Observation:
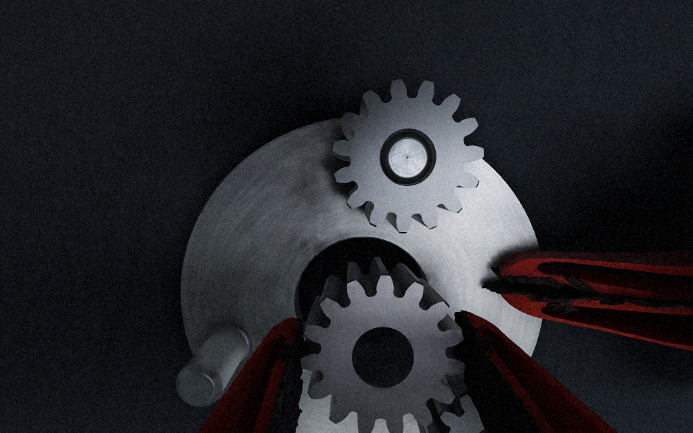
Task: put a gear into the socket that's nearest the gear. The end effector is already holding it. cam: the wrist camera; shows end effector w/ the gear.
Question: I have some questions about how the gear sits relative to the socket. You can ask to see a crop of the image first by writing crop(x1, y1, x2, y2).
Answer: crop(190, 133, 490, 433)
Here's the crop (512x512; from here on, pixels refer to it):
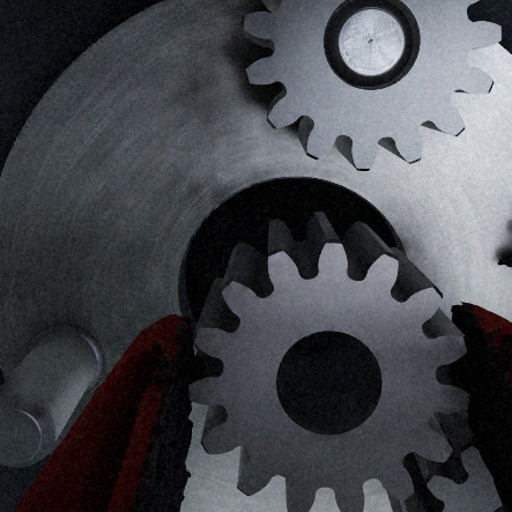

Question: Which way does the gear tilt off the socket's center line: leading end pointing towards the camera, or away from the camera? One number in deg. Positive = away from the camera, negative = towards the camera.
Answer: 5

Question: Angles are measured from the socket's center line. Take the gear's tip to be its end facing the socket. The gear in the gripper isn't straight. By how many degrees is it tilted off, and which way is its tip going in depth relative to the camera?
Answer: 5°, tip away from the camera

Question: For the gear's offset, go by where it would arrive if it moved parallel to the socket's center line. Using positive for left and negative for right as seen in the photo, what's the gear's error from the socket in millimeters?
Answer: -3.3 mm

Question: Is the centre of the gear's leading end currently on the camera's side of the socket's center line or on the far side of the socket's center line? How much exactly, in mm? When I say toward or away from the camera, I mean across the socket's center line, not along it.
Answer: Far side, 0.6 mm

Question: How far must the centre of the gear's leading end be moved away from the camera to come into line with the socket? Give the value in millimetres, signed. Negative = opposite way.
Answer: -0.6

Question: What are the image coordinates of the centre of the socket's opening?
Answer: (294, 291)

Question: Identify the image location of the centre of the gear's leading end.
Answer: (315, 319)

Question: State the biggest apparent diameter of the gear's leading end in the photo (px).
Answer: 216 px

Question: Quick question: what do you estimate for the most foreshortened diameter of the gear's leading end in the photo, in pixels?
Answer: 212 px

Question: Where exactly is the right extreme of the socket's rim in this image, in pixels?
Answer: (409, 273)

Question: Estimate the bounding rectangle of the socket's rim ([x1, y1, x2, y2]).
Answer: [179, 178, 409, 398]

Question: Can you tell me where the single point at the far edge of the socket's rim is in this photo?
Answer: (311, 397)

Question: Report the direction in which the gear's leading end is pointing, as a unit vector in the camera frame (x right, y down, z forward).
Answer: [0.01, -0.03, 1.00]

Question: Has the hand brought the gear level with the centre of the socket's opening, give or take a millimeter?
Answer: No

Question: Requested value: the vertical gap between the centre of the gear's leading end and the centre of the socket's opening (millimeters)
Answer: 13.8 mm

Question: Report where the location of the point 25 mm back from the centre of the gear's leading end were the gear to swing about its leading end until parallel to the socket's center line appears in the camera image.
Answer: (329, 395)

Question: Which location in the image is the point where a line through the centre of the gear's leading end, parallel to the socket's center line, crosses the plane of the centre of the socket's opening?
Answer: (309, 291)
